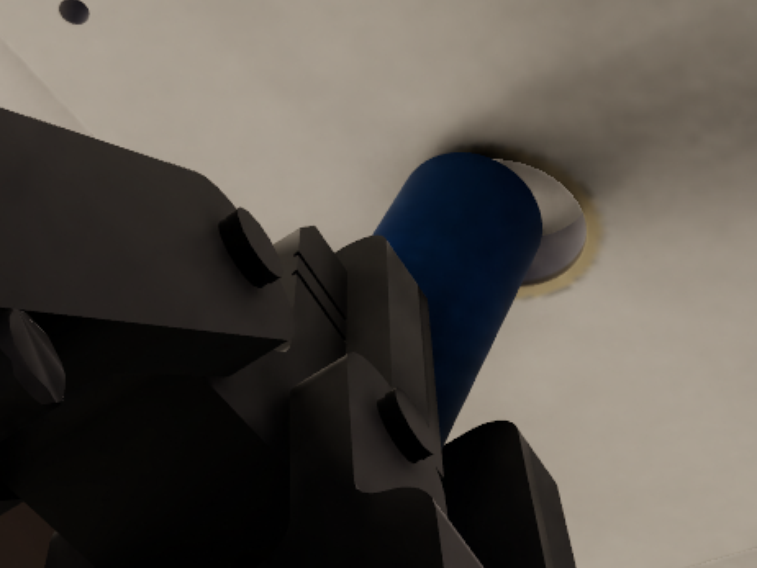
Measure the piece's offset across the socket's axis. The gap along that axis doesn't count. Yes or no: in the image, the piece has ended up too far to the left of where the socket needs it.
Yes
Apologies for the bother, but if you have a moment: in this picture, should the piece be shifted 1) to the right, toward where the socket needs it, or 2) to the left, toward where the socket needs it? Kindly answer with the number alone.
1
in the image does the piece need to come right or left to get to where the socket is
right
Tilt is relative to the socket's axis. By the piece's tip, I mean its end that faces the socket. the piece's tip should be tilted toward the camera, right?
yes
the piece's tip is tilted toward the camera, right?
no
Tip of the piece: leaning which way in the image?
Right
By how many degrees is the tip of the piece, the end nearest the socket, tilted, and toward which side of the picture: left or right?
8.8° to the right
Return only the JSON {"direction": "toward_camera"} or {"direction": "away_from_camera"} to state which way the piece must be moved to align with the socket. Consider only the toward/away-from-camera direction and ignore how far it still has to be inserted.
{"direction": "away_from_camera"}
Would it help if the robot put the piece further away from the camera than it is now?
Yes
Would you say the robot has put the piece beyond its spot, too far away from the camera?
No
